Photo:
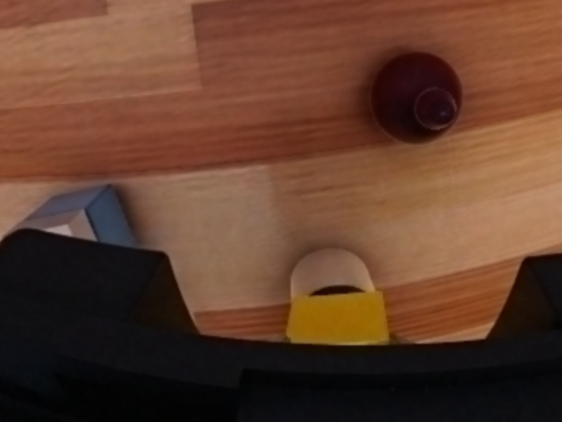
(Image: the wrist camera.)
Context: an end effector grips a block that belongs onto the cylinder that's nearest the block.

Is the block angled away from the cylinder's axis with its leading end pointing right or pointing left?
right
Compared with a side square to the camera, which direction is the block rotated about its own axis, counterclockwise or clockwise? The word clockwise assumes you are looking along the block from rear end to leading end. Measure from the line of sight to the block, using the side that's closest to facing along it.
counterclockwise
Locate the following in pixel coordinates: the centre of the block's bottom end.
[341, 330]
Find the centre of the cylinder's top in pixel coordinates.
[338, 321]
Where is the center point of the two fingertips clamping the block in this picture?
[337, 344]
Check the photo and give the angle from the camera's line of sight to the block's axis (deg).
34
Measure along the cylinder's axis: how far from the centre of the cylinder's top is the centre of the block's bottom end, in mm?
7 mm
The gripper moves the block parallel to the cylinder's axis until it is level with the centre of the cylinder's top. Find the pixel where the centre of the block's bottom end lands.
[339, 320]
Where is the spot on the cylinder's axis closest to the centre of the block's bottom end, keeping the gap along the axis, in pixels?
[340, 331]
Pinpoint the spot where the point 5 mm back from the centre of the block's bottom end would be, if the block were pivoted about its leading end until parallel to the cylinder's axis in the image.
[343, 338]
